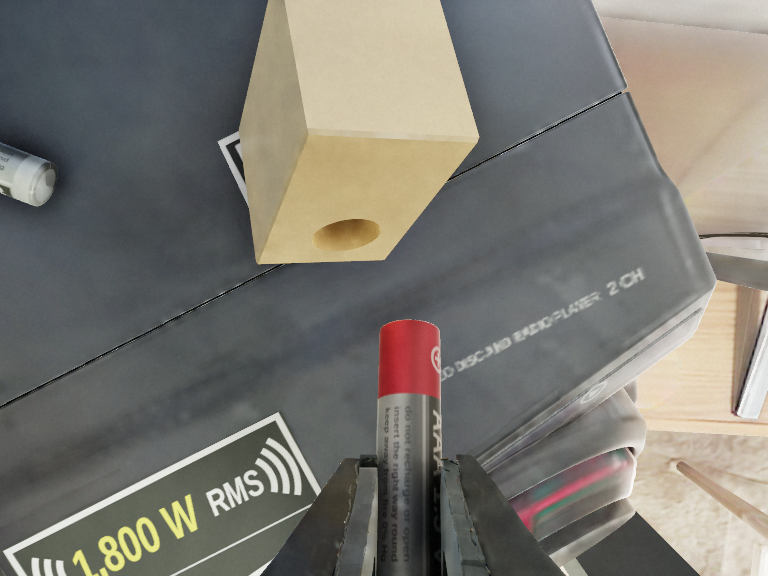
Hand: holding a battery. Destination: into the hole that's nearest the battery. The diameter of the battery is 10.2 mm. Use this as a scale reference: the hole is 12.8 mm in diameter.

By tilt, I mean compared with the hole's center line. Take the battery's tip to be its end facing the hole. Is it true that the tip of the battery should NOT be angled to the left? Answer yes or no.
no

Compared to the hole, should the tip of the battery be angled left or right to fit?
Left.

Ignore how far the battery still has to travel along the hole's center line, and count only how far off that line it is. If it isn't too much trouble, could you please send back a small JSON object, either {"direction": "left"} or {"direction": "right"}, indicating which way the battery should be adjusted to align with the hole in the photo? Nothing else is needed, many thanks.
{"direction": "left"}

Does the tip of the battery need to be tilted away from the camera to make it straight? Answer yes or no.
no

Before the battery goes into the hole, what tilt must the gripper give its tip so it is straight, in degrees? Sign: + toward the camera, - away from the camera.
+6°

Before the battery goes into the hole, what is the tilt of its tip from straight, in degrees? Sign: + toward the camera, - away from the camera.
-6°
